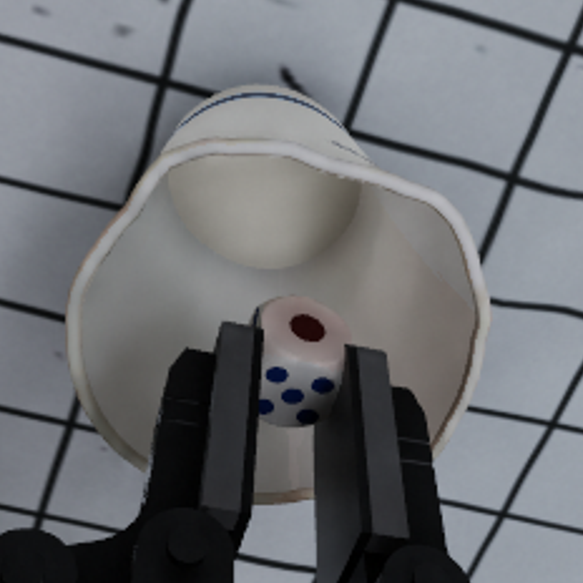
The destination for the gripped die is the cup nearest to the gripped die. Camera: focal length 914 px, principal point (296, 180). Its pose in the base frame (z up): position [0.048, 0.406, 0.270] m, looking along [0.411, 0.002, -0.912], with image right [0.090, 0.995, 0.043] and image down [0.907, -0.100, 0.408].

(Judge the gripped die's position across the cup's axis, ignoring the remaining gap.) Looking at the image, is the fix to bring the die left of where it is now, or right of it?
The fix is to bring it left.

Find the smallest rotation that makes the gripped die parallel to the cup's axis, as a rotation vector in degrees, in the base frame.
[-4, -10, 0]

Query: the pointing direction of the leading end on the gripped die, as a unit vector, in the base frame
[-0.17, 0.07, -0.98]

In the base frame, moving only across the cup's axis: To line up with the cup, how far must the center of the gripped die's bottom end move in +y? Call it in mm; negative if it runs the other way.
-1

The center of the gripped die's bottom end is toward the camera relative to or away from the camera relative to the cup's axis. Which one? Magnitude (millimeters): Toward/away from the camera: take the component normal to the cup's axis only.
toward, 4 mm

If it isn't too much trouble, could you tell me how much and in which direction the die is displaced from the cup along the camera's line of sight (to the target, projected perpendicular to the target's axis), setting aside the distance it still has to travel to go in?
4 mm toward the camera

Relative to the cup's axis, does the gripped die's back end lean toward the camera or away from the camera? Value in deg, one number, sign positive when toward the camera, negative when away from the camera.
-10

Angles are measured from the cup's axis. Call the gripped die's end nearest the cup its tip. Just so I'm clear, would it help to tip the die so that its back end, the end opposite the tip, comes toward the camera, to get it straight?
Yes
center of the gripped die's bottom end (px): (293, 328)
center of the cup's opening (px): (287, 339)
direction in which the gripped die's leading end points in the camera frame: [0.01, -0.56, 0.83]
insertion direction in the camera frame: [-0.04, -0.41, 0.91]
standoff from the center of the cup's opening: 3 mm
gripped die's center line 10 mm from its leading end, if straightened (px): (295, 361)
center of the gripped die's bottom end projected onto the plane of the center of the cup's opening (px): (292, 320)
